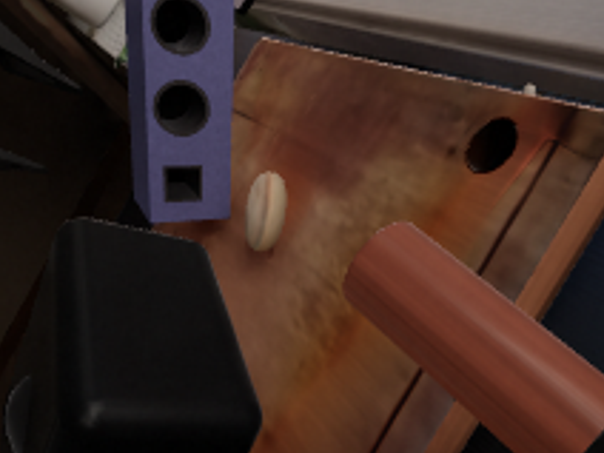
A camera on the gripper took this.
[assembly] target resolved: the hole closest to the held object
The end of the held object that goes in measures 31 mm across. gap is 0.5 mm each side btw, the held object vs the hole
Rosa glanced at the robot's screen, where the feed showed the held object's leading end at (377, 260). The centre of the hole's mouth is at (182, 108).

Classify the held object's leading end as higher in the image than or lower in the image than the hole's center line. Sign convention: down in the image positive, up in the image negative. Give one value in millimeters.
-14

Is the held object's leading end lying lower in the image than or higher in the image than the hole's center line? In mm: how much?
higher, 14 mm

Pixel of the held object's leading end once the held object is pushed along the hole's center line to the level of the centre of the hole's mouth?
(159, 89)

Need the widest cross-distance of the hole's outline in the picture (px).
49 px

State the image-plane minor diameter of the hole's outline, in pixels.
47 px

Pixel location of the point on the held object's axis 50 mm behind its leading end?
(502, 366)

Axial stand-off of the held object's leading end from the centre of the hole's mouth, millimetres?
Unclear from this far: roughly 274 to 319 mm. A closer look would settle it.

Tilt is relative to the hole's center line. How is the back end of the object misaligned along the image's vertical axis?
Tilted down

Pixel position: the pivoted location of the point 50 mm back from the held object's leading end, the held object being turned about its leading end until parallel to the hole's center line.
(481, 341)

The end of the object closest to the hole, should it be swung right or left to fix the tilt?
It should be swung right.

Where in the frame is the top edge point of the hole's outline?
(177, 84)

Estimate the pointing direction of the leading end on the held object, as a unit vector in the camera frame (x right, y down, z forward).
[-0.71, -0.60, 0.38]

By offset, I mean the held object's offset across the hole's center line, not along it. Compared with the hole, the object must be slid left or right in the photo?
Right

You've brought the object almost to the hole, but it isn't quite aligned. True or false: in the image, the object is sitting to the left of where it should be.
True
